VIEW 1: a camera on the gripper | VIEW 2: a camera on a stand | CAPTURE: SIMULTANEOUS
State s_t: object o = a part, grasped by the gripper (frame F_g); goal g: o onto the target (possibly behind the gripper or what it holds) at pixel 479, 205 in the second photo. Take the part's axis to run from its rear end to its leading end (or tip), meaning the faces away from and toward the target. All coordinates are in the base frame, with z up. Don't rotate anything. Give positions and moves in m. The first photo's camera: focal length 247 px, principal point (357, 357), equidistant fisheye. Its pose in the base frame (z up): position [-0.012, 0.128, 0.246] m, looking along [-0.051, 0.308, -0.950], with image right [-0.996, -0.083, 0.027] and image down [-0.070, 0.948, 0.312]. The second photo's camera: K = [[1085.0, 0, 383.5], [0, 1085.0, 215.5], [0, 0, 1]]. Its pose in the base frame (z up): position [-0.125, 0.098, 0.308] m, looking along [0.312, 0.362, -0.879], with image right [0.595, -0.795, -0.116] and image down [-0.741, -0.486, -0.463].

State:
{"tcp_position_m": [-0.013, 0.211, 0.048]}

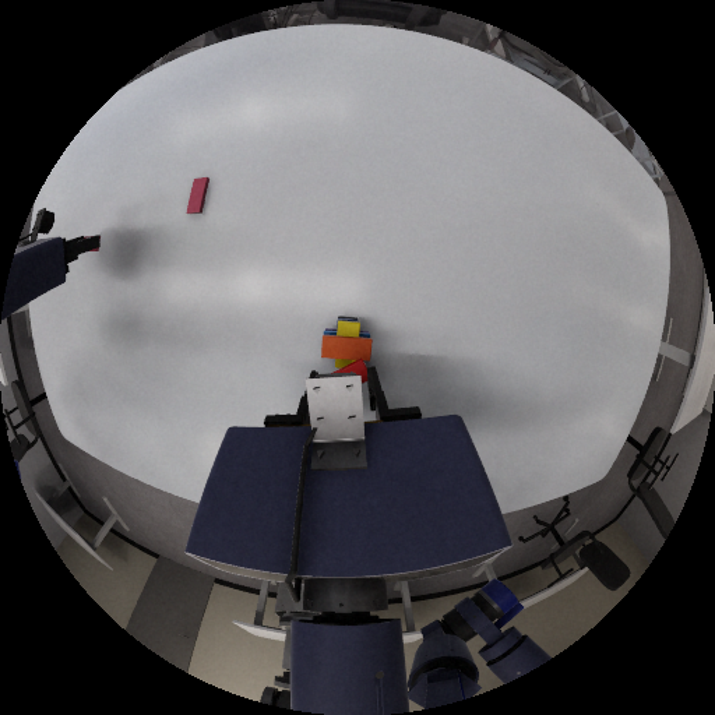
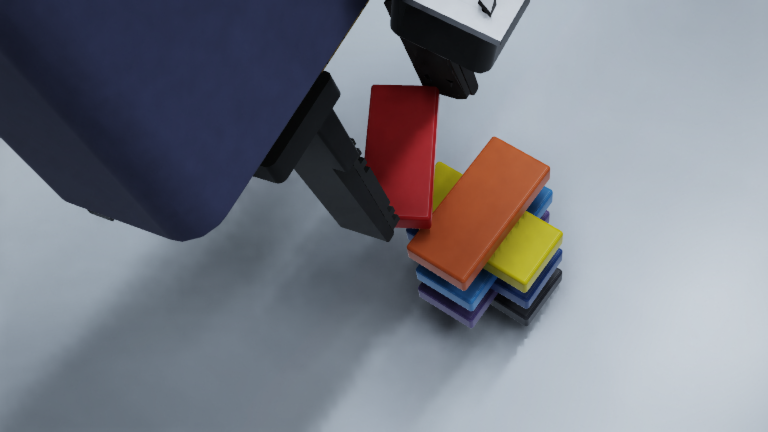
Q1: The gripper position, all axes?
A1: [-0.013, 0.211, 0.048]
